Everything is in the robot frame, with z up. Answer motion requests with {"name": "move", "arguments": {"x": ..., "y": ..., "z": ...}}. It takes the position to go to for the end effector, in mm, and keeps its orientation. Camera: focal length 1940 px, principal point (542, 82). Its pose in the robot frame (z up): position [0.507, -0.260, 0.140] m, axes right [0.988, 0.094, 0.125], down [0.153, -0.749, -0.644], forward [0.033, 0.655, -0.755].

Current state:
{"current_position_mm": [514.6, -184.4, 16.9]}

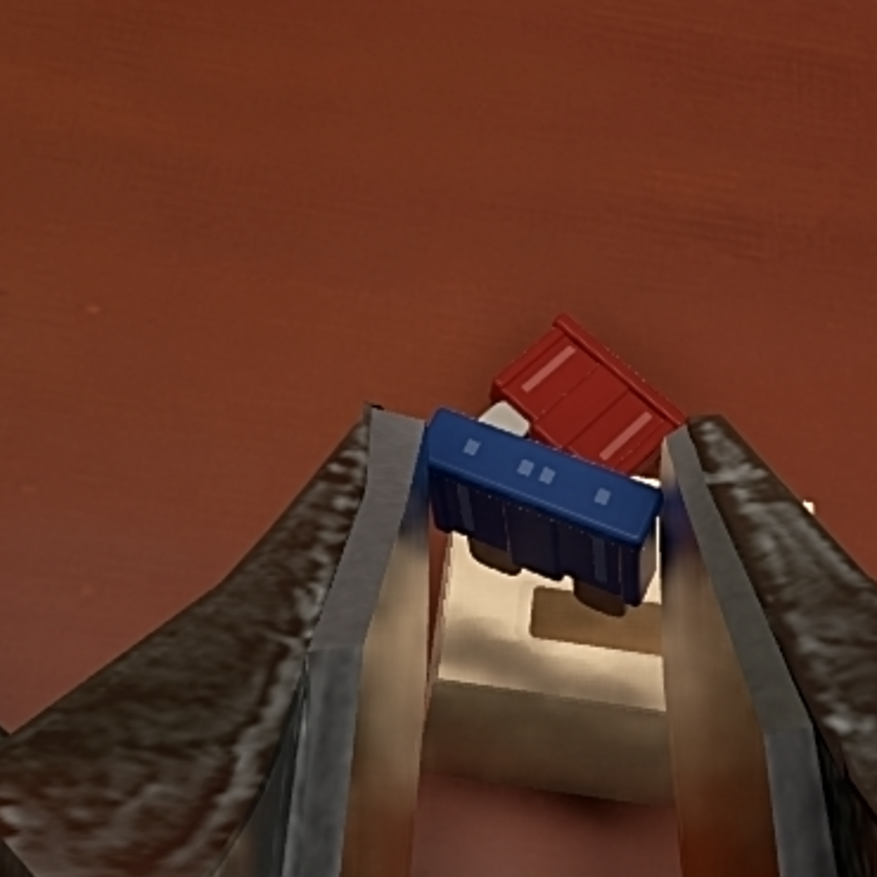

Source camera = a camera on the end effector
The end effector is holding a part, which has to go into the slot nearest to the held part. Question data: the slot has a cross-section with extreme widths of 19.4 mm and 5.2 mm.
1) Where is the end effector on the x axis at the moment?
514.6

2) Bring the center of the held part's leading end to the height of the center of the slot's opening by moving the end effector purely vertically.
{"name": "move", "arguments": {"x": 514.6, "y": -184.4, "z": 1.1}}
